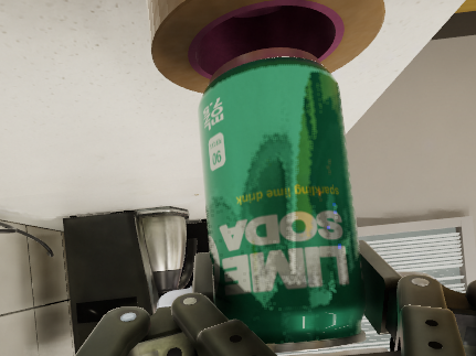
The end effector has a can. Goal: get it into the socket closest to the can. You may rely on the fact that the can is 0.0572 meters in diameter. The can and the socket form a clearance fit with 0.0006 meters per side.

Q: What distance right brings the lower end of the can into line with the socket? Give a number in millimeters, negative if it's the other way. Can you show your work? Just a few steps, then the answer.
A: Leading end at (264, 82), socket at (264, 49)
Gap along the axis ≈ 16.3 mm
Pushed straight in, it lands at (260, 43)
Its miss has a component of 3.0 px left
Scale that way ≈ 2.44 px/mm
Offset = 3.0 / 2.44 = 1.2 mm
So: 1.2
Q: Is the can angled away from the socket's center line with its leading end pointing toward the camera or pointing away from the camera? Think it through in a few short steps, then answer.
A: If it were straight, the can would be seen about 67° from end-on
It's seen about 61° from end-on
Its rear end leans 67 - 61 = 6° toward the camera, so its leading end points away from the camera
So: Away
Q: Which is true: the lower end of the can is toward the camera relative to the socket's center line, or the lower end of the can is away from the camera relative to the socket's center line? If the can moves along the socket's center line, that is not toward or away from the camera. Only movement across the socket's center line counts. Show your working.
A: Leading end at (264, 82), socket at (264, 49)
Gap along the axis ≈ 16.3 mm
Pushed straight in, it lands at (260, 43)
Its miss has a component of 6.9 px toward the camera
Scale that way ≈ 1.23 px/mm
Offset = 6.9 / 1.23 = 5.6 mm
So: Toward
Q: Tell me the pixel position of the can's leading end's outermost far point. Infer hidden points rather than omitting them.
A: (267, 109)
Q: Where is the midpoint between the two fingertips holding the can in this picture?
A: (277, 262)
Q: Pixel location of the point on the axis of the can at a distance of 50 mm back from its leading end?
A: (277, 201)
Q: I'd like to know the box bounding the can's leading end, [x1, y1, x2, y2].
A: [207, 46, 323, 110]
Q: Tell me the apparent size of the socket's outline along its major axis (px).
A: 142 px
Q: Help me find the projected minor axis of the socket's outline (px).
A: 71 px
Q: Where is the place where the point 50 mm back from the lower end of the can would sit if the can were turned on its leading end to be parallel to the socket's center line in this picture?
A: (276, 203)
